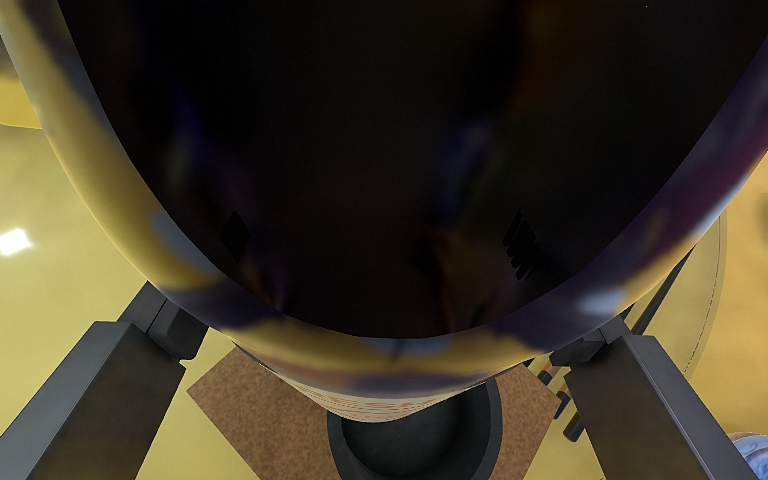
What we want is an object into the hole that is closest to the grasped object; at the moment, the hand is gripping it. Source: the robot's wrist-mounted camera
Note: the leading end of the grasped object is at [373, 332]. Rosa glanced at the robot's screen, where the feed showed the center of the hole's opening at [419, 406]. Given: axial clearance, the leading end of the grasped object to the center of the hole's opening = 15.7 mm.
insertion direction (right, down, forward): [-0.20, 0.37, 0.91]
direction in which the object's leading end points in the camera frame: [-0.06, 0.56, 0.83]
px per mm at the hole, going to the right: 1.9
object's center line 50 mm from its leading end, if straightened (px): [398, 321]
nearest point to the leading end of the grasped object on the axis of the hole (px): [429, 412]
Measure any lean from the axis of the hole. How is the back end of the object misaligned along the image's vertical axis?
Tilted up
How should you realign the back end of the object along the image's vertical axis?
Tilt it down
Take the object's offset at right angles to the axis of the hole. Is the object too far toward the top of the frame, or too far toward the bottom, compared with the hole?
Too far toward the top
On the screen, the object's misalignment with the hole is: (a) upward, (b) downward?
(a) upward
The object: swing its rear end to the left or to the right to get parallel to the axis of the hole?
right
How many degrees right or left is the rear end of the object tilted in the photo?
7.8° left.
